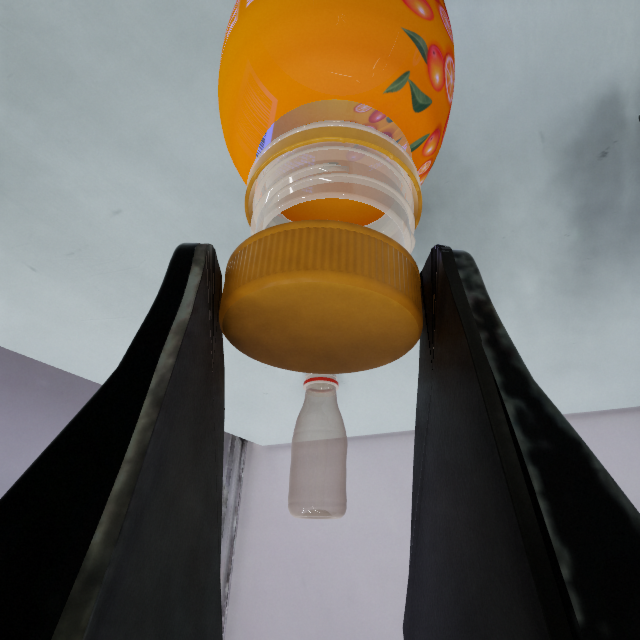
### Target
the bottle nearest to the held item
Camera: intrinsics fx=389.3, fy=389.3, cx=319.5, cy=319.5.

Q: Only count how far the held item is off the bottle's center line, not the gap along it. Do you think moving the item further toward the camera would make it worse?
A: No
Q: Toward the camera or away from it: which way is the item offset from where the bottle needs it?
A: Away
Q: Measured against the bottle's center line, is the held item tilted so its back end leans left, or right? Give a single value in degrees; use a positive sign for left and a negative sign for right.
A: 1
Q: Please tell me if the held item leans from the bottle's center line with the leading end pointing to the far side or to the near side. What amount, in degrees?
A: near side, 1 degree
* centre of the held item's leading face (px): (322, 287)
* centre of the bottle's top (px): (332, 254)
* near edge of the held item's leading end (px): (322, 219)
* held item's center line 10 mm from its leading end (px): (320, 329)
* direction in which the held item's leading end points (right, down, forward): [0.04, -0.87, 0.50]
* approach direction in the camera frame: [0.02, -0.86, 0.51]
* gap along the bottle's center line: 7 mm
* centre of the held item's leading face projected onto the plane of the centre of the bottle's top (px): (323, 260)
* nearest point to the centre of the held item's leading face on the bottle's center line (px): (331, 281)
